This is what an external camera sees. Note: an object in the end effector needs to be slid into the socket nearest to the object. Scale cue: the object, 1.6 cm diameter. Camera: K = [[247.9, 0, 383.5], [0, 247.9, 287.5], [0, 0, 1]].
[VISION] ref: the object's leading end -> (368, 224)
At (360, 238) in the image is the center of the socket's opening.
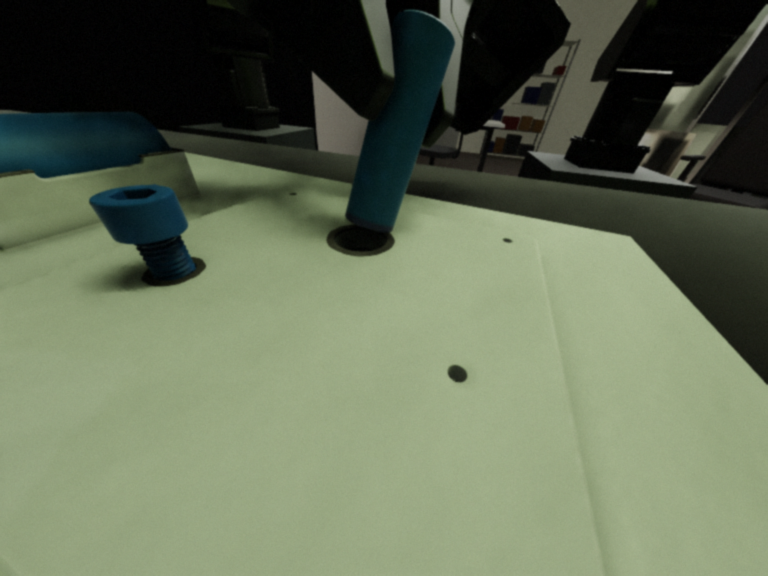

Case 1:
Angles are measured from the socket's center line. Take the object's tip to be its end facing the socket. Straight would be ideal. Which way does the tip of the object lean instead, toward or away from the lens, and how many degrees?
Toward the lens, 12.3°

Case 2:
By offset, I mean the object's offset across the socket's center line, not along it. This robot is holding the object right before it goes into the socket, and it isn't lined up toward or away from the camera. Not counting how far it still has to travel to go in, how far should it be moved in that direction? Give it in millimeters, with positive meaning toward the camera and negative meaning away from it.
+3.1 mm

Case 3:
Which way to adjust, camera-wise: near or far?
Near.

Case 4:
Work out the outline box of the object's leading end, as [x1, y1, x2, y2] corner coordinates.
[344, 215, 392, 233]

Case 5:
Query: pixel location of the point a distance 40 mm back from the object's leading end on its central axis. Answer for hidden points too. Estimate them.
(411, 76)

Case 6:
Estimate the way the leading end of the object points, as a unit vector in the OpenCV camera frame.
[-0.31, 0.87, 0.40]

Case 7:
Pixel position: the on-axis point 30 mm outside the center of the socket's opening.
(361, 128)

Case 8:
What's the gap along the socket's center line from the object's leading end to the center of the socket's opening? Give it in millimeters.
3.6 mm

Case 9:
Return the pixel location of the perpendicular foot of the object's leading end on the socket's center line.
(360, 228)

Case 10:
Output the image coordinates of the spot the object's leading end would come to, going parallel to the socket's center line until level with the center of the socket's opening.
(368, 234)
